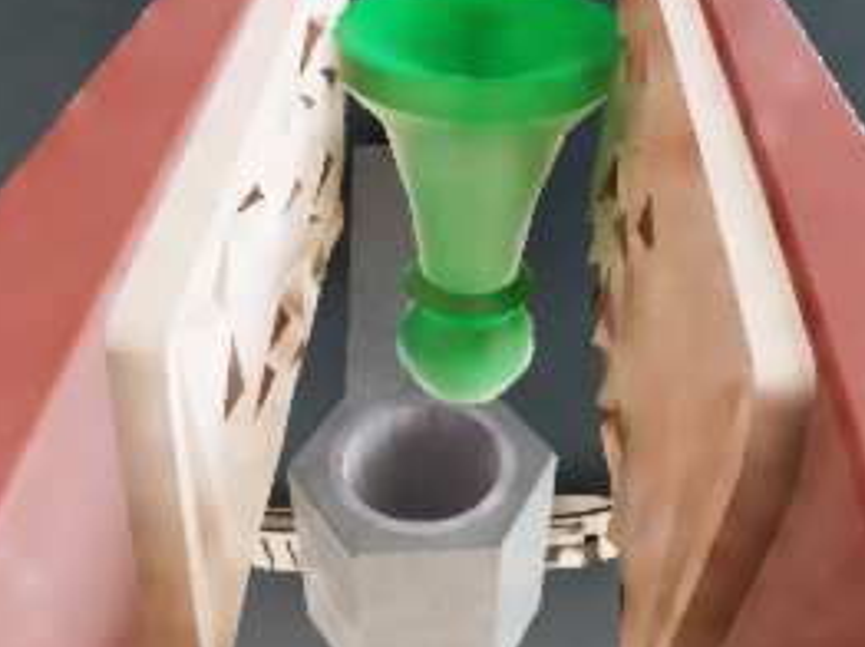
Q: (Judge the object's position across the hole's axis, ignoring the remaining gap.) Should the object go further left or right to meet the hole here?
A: left
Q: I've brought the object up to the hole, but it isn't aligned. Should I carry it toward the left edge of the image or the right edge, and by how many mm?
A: The left edge, 2.9 mm
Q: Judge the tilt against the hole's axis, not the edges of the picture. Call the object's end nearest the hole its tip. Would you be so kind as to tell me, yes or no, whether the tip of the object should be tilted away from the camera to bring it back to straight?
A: Yes
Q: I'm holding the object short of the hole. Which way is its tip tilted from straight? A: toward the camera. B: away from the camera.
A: A
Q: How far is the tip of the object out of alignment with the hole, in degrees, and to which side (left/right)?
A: 1.7 degrees, left
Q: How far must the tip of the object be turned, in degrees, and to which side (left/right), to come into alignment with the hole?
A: 1.7 degrees, right
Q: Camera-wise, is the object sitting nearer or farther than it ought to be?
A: nearer
